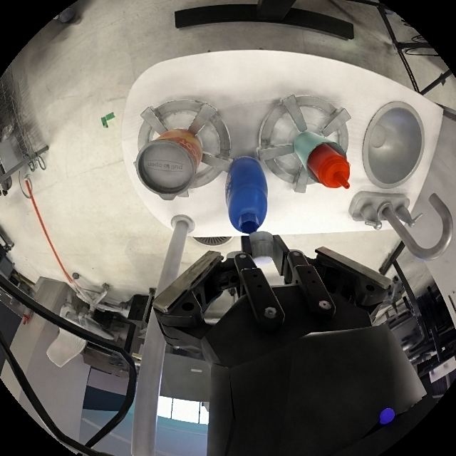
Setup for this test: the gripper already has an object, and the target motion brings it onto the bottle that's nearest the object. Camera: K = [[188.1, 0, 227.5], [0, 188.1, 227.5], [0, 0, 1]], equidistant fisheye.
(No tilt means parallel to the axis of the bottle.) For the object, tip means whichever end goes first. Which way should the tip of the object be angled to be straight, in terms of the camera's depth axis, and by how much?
Away from the camera, 15°
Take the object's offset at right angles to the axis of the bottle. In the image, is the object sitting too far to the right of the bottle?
Yes
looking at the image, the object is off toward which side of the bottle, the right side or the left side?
the right side
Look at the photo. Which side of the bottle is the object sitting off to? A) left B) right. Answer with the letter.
B
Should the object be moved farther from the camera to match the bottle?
No
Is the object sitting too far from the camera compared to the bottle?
Yes
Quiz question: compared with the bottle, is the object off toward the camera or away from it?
Away from it
